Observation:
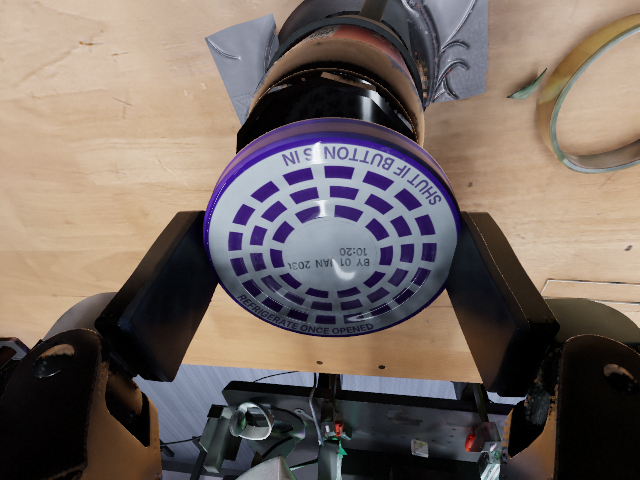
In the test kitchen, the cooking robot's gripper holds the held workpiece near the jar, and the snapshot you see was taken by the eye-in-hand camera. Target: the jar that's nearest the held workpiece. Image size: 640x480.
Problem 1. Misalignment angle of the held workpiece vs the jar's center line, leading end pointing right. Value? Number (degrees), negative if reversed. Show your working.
Leading end at (331,241)
10 mm back along its center line: (330,265)
If it were straight, that would be at (327,265)
The difference has a component of 3.4 px right
At about 3.95 px/mm, that's 3.4 / 3.95 = 0.9 mm
Its rear end leans asin(0.9 / 10) = 5° that way, so its leading end points left
Answer: -5
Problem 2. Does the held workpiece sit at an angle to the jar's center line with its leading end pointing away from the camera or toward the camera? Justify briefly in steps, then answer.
Leading end at (331,241)
10 mm back along its center line: (330,265)
If it were straight, that would be at (327,265)
The difference has a component of 0.9 px toward the camera
At about 2.9 px/mm, that's 0.9 / 2.9 = 0.3 mm
Its rear end leans asin(0.3 / 10) = 2° that way, so its leading end points away from the camera
Answer: away
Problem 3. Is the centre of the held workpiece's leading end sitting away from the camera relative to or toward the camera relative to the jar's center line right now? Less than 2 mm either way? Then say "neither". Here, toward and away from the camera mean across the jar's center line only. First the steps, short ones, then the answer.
Leading end at (331,241), jar at (324,179)
Gap along the axis ≈ 23.8 mm
Pushed straight on, it lands at (338,197)
Its miss has a component of 15.0 px away from the camera
Scale that way ≈ 2.67 px/mm
Offset = 15.0 / 2.67 = 5.6 mm
Answer: away
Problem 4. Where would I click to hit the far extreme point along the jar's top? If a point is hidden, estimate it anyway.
(310,248)
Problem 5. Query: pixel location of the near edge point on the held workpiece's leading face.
(360,118)
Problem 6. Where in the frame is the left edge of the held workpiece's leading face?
(209,221)
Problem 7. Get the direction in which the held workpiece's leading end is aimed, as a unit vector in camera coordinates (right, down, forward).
[0.04, -0.60, 0.80]
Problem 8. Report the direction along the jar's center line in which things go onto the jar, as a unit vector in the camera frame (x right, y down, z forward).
[0.13, -0.61, 0.78]
